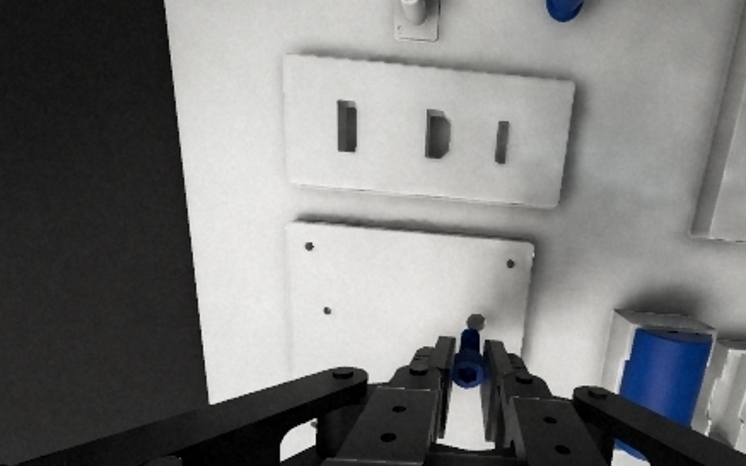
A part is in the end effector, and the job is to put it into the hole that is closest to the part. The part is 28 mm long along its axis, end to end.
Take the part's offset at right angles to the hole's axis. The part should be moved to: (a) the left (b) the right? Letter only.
b
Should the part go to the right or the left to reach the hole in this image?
The right
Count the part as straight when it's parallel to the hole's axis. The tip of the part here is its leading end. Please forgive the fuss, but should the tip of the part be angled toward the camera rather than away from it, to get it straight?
No
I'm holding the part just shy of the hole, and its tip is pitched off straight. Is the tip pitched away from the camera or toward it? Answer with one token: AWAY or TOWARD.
TOWARD
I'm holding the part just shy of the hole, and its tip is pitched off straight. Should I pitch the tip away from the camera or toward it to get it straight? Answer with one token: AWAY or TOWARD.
AWAY
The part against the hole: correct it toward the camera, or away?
toward the camera
